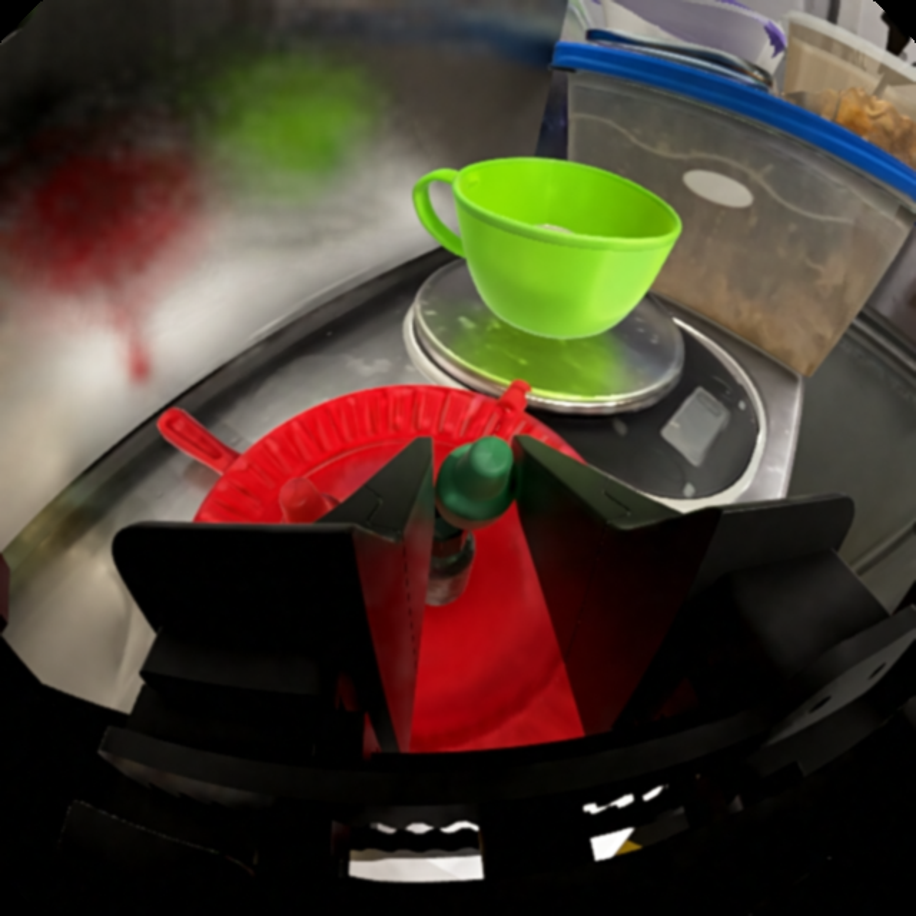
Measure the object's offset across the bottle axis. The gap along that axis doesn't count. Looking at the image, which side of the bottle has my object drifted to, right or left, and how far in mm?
Right, 8.3 mm

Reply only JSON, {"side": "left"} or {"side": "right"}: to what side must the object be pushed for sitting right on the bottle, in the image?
{"side": "left"}

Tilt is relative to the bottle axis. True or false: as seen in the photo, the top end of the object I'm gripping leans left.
False

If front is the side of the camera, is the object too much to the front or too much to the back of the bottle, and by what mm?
Too much to the back, 1.3 mm.

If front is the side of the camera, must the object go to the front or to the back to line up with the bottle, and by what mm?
To the front, 1.3 mm.

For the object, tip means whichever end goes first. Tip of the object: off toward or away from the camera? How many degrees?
Away, 17°

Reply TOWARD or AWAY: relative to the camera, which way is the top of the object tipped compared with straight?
TOWARD
